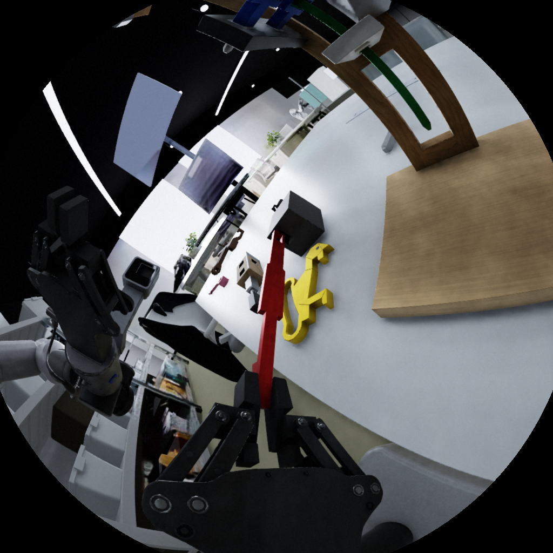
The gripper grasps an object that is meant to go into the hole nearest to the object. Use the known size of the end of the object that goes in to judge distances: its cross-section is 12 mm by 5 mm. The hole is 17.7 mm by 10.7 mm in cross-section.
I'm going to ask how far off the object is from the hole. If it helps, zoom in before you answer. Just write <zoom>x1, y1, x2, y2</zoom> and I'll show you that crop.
<zoom>230, 190, 330, 290</zoom>
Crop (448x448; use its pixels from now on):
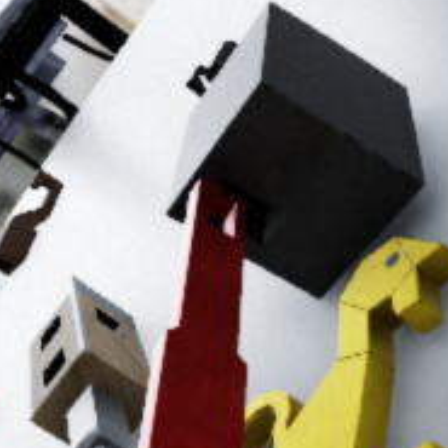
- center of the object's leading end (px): (219, 189)
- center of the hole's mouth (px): (242, 212)
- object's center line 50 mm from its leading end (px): (204, 329)
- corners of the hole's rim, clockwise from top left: (222, 177), (287, 215), (262, 246), (197, 210)
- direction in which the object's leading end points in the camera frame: [0.06, -0.67, 0.74]
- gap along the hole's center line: 2.0 mm
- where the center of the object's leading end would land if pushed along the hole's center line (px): (220, 185)
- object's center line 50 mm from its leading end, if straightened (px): (195, 334)
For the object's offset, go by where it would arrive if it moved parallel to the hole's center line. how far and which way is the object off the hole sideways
5.9 mm left
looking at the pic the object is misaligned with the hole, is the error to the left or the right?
to the left
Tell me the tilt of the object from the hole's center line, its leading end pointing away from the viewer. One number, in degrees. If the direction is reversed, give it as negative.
2
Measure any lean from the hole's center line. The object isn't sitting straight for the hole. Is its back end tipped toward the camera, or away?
Toward
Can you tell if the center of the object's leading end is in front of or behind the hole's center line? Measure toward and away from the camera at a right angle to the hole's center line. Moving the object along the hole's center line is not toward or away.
in front
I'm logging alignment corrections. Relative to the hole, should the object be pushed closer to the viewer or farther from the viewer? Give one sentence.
It should be pushed farther from the viewer.
